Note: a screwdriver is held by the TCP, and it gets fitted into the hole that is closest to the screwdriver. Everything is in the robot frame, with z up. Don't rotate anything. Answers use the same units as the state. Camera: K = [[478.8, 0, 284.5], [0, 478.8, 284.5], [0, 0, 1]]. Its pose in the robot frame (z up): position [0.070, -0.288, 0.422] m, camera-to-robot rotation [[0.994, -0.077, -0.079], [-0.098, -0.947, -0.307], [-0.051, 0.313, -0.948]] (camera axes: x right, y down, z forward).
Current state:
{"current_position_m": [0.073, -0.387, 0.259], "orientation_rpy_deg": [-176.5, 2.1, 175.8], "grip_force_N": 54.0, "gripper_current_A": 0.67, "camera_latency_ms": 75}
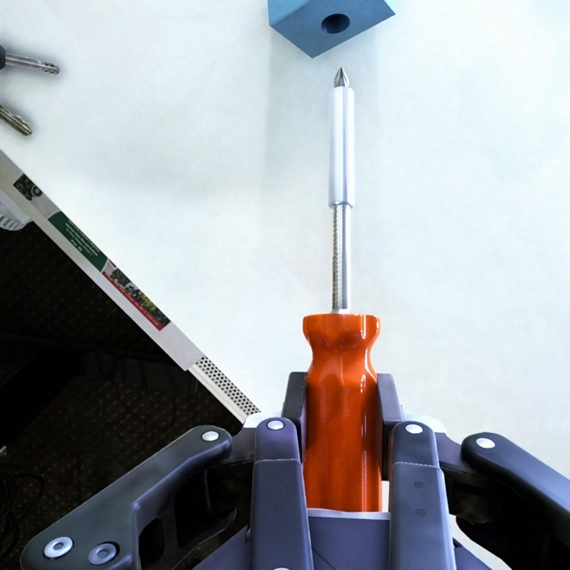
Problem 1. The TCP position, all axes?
[0.073, -0.387, 0.259]
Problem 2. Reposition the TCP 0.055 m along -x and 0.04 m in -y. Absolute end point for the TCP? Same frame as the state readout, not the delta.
[0.018, -0.427, 0.259]
